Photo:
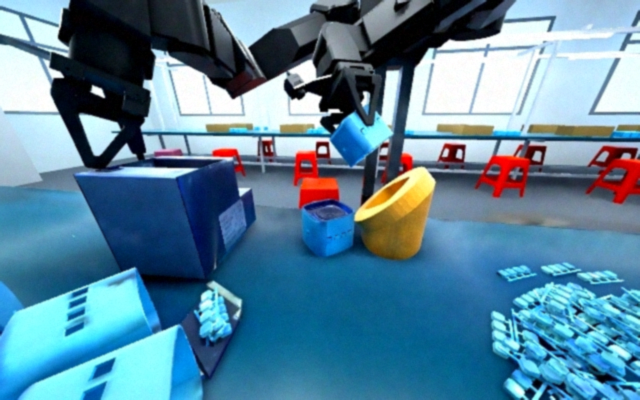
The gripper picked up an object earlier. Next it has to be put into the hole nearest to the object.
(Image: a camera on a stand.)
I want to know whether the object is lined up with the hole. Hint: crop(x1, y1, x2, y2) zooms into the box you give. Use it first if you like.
crop(310, 90, 470, 250)
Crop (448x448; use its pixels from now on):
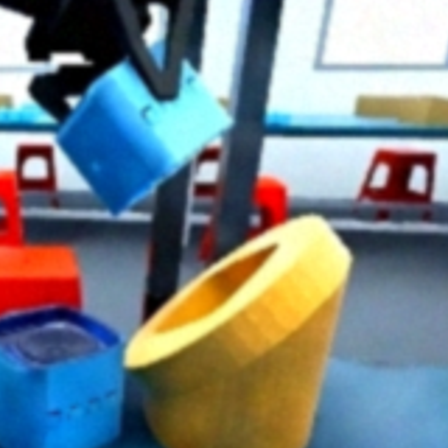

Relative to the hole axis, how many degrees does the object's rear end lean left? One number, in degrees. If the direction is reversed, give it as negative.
-2

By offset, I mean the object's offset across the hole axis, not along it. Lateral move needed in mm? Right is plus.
-25.9 mm

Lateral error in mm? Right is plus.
25.9 mm

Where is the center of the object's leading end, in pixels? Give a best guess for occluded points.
(171, 173)

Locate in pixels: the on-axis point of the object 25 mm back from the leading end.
(147, 141)

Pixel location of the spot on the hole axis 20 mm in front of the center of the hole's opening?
(192, 266)

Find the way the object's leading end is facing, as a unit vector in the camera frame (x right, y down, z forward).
[0.61, 0.79, 0.01]

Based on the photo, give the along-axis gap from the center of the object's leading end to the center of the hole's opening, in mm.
72.7 mm

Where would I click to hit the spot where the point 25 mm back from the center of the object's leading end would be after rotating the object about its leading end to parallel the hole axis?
(146, 142)

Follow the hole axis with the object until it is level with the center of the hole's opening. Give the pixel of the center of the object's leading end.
(245, 262)

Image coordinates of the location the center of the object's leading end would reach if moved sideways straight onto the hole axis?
(138, 201)
